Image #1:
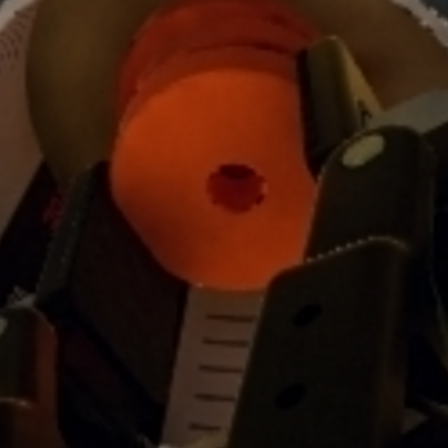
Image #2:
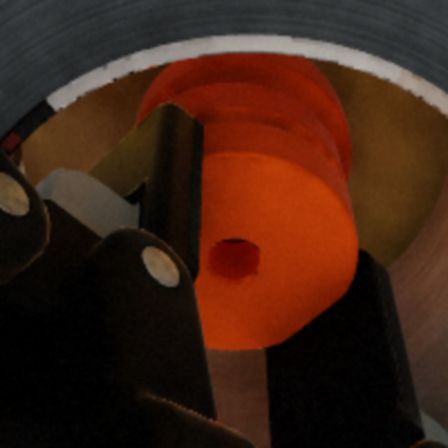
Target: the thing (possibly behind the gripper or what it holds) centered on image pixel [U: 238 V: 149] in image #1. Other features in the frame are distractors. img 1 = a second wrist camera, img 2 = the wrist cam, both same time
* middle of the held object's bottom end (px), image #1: (237, 156)
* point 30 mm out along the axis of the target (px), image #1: (223, 247)
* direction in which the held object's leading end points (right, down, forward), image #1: [-0.08, -0.30, 0.95]
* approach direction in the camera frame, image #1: [-0.03, -0.27, 0.96]
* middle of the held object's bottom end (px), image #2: (233, 221)
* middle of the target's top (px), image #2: (233, 213)
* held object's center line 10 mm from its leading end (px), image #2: (234, 261)
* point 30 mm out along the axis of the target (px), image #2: (238, 332)
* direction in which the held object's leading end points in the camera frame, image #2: [-0.04, -0.42, 0.91]
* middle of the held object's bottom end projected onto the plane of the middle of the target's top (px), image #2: (233, 213)
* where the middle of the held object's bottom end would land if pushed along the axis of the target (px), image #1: (238, 149)
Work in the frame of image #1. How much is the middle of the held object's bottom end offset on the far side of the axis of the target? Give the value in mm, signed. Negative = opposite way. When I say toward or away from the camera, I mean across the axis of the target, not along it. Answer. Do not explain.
-0.1
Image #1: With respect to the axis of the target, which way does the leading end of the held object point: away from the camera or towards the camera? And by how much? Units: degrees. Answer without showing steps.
1.3° towards
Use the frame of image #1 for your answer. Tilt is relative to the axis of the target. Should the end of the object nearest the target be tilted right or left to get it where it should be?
right
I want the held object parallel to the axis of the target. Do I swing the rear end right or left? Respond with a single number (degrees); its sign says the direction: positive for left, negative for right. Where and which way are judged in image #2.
-1.0
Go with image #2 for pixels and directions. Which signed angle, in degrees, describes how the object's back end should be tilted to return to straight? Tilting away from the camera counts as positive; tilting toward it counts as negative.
-3.4°
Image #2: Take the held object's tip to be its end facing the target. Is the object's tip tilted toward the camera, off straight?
Yes.
